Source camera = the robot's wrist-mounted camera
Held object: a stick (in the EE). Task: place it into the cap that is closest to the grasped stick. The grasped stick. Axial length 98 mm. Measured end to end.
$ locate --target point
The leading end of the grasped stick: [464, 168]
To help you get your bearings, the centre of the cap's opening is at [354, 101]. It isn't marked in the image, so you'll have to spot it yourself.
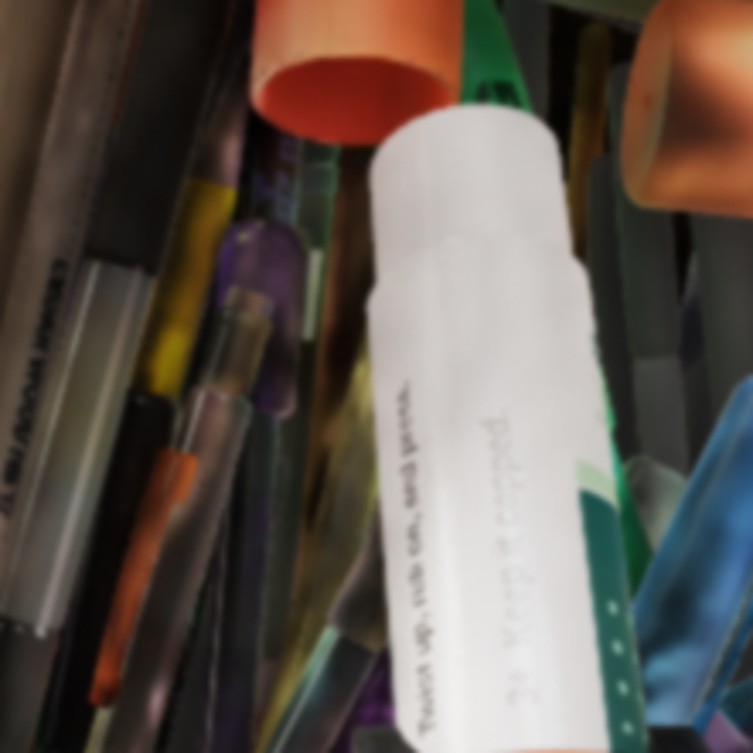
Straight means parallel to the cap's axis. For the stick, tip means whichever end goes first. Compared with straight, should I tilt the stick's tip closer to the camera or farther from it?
Closer to the camera.
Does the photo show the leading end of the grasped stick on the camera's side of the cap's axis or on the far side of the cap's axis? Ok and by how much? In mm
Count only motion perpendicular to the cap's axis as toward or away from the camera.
0 mm
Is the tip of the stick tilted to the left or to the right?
The tip is tilted to the left.
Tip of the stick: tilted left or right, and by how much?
Left by 6°
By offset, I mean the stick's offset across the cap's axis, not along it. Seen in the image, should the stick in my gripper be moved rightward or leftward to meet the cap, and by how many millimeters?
Leftward, 14 mm
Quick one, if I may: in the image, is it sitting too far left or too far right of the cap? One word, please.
right
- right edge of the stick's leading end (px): [558, 162]
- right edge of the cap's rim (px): [451, 103]
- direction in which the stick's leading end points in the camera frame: [-0.04, -0.93, 0.36]
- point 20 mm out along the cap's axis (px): [347, 255]
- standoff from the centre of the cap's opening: 9 mm
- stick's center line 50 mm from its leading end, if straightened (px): [448, 565]
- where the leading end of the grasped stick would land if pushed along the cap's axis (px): [466, 102]
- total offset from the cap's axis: 14 mm
